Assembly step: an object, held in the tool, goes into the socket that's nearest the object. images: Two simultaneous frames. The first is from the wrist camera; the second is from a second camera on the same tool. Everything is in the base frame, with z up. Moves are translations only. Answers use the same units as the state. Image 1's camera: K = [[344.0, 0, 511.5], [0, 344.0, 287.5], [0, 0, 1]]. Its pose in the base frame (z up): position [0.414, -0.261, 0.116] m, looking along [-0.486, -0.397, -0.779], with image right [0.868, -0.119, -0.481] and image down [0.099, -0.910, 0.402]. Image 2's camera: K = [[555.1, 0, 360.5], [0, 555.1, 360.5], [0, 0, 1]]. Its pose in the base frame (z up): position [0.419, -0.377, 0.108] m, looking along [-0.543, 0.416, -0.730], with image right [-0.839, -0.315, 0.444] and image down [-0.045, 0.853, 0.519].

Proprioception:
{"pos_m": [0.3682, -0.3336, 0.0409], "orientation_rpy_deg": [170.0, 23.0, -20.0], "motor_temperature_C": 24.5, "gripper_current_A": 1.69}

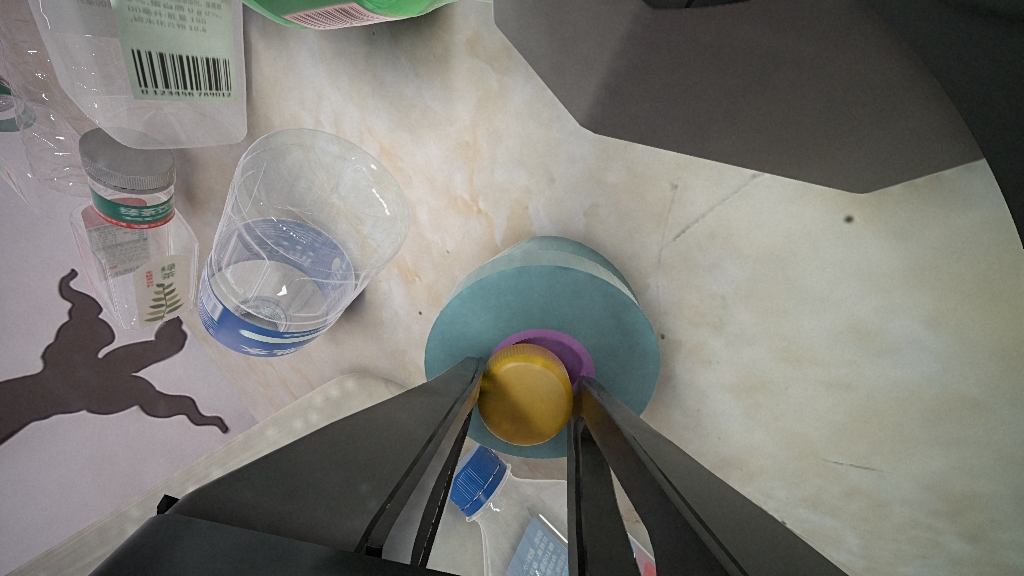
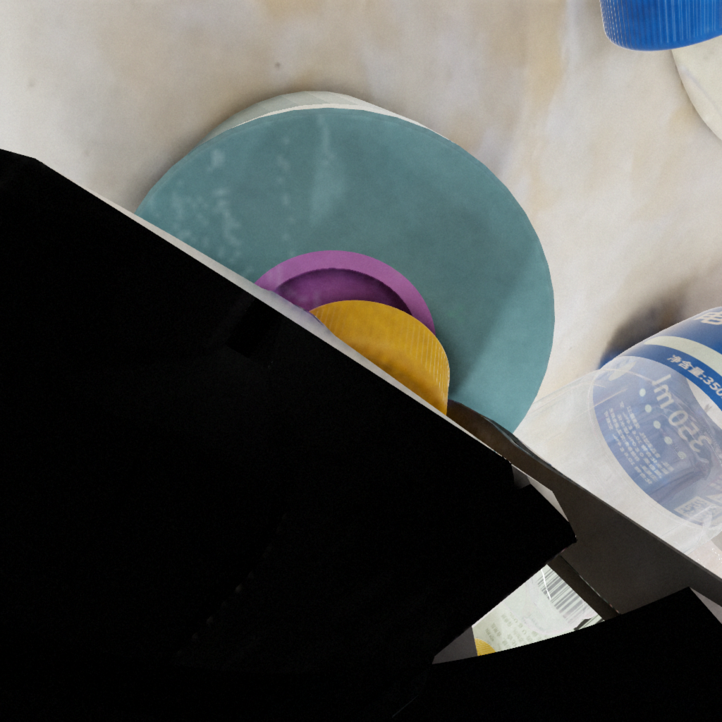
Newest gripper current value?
1.69 A
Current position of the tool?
[0.3682, -0.3336, 0.0409]
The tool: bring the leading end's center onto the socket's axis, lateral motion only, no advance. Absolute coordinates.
[0.3730, -0.3335, 0.0386]
